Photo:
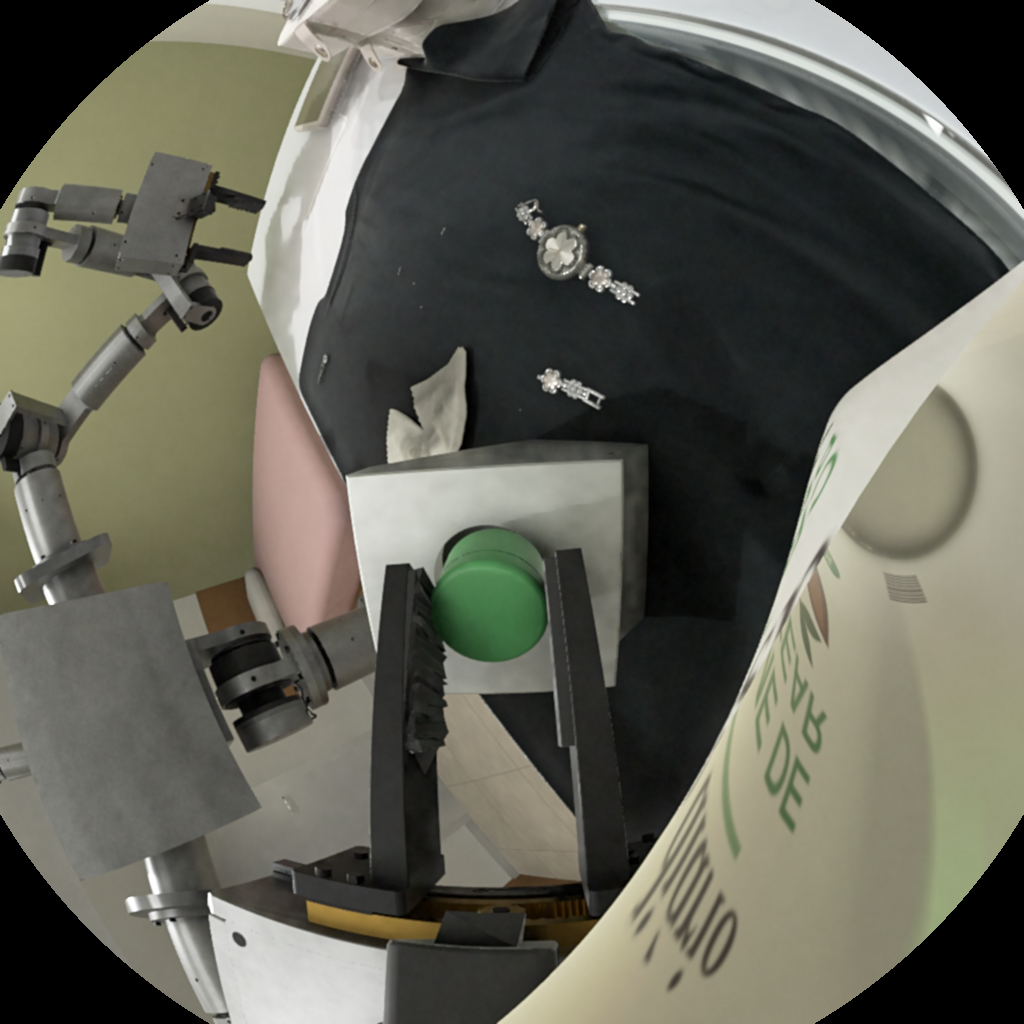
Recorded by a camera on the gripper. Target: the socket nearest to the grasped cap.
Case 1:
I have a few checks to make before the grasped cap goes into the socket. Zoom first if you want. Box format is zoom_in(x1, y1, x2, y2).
zoom_in(360, 450, 620, 710)
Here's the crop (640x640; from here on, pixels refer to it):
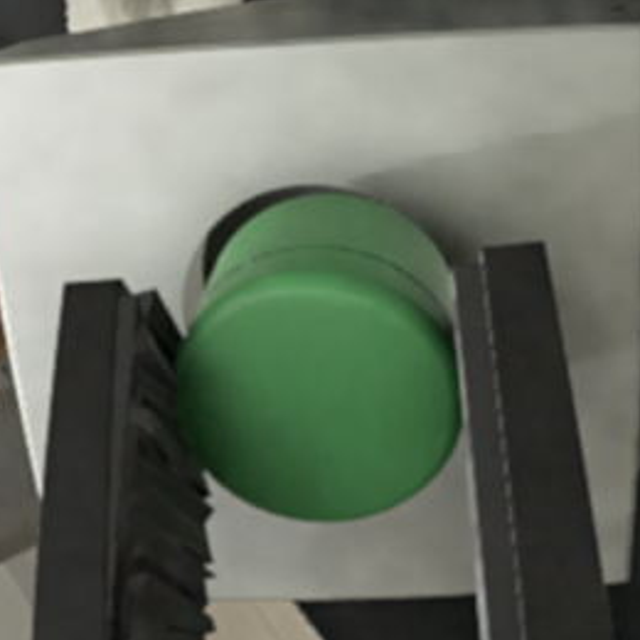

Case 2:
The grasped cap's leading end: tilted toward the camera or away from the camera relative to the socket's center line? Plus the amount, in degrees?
toward, 3°

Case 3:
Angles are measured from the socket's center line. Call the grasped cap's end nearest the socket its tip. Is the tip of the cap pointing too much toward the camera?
Yes

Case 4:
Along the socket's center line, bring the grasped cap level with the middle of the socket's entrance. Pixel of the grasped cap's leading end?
(333, 301)

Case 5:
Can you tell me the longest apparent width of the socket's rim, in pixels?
265 px

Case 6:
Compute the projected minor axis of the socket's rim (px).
243 px

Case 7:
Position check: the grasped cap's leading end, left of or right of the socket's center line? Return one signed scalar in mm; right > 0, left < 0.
2

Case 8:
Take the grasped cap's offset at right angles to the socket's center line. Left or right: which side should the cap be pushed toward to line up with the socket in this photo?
left

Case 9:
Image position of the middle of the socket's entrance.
(313, 313)

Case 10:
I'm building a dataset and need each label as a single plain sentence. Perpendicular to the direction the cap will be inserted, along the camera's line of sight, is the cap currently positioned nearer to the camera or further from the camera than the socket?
It is positioned nearer to the camera.

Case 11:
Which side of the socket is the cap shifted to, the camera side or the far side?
The camera side, 2 mm.

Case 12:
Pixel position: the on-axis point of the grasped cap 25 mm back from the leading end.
(316, 409)

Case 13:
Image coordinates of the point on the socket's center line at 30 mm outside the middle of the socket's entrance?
(293, 419)

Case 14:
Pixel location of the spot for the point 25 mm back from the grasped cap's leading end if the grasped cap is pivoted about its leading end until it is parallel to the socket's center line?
(319, 397)

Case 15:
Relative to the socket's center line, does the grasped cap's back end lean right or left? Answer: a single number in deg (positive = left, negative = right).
0

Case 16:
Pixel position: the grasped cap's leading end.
(332, 310)

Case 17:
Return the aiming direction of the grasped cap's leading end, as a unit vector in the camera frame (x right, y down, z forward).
[0.03, -0.28, 0.96]

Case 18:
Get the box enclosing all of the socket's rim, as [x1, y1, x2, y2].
[182, 184, 447, 429]
